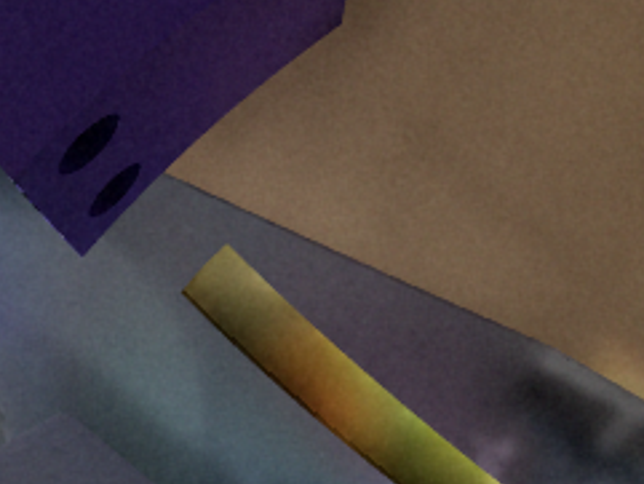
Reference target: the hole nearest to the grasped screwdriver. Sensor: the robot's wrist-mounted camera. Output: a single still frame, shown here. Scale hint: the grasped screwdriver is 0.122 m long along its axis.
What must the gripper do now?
Move the grasped screwdriver 2.0 mm away from the camera. Then push it straight in.
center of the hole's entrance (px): (89, 144)
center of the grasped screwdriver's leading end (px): (202, 266)
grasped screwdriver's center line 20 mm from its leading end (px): (353, 409)
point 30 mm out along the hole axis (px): (274, 337)
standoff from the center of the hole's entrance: 20.4 mm
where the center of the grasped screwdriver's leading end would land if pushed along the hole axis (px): (83, 136)
